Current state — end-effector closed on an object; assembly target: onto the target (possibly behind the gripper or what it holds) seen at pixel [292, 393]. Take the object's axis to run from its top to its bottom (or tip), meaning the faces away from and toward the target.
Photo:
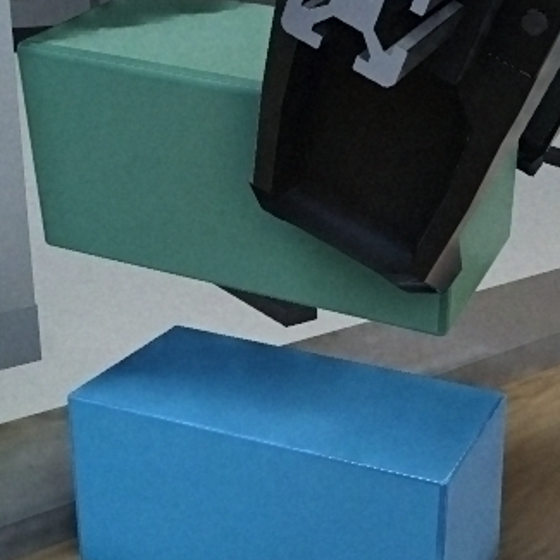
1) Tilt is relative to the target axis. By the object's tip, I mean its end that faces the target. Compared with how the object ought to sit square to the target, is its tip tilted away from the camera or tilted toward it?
Away from the camera

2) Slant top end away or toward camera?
away

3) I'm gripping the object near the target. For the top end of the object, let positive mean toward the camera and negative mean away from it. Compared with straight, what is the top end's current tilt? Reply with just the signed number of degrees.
10

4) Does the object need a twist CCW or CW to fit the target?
It needs a 2° twist CW.

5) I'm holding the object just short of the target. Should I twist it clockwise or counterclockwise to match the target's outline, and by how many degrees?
Clockwise, 2 degrees.

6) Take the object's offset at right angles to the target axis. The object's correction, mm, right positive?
1 mm

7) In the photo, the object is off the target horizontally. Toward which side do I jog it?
The right side

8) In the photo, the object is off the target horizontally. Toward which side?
The left side

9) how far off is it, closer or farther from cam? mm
farther, 3 mm

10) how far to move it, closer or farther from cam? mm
closer, 3 mm
